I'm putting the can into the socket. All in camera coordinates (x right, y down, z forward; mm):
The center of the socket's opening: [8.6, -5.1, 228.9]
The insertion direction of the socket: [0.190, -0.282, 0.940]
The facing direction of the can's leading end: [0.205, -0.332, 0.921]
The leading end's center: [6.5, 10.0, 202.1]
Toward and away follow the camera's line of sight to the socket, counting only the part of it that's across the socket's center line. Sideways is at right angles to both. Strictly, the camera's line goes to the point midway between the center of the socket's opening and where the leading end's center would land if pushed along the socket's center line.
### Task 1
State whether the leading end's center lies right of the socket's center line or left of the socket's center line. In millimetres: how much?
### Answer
6 mm right
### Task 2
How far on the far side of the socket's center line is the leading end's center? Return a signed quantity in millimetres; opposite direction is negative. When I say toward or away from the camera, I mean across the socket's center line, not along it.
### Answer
4
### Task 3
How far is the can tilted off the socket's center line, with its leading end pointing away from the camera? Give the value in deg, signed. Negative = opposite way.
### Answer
-3.1
